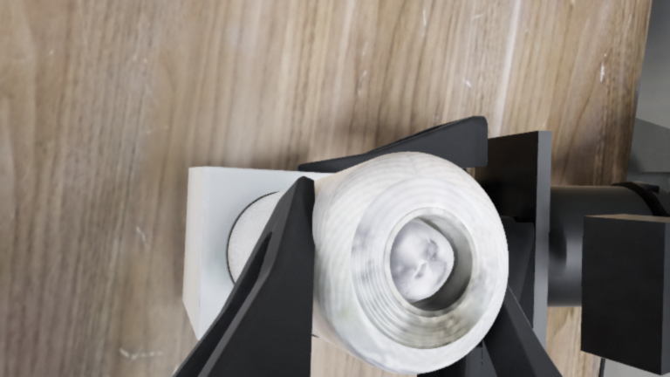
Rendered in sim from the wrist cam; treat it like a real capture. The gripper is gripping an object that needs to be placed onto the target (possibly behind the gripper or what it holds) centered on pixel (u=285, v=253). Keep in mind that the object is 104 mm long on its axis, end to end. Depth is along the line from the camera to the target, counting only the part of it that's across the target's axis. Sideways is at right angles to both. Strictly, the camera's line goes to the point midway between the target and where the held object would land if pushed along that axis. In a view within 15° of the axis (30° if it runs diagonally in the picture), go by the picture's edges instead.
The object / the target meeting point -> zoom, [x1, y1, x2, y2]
[100, 7, 470, 377]
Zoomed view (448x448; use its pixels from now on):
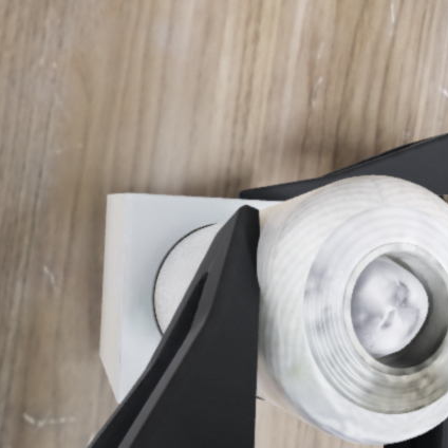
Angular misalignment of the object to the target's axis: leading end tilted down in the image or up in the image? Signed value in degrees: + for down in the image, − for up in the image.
+7
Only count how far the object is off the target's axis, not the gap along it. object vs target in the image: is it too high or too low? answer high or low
high
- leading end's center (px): (226, 297)
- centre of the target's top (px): (224, 298)
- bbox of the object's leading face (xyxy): [151, 222, 294, 372]
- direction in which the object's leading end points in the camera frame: [-0.38, 0.09, 0.92]
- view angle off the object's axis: 17°
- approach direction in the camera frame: [-0.35, -0.03, 0.94]
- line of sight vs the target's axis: 18°
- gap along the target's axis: 3.3 mm
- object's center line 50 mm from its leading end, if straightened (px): (279, 325)
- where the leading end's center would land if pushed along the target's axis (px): (223, 295)
